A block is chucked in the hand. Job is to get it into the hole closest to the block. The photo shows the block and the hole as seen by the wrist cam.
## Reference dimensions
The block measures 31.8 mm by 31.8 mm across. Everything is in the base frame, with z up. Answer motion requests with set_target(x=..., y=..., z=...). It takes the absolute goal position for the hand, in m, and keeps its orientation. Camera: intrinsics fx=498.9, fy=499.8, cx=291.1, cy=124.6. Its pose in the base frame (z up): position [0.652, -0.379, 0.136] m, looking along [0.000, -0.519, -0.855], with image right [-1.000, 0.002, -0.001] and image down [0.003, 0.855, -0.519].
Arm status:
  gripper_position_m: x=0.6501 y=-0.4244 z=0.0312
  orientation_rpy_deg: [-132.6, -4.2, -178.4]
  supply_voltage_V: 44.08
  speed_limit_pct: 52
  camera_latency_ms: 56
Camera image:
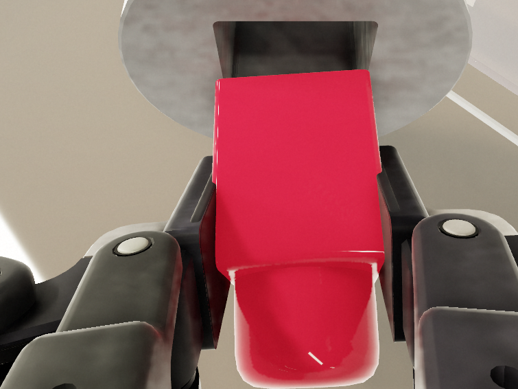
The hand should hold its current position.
set_target(x=0.6501, y=-0.4244, z=0.0312)
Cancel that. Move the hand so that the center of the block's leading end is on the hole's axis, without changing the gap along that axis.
set_target(x=0.6503, y=-0.4244, z=0.0374)
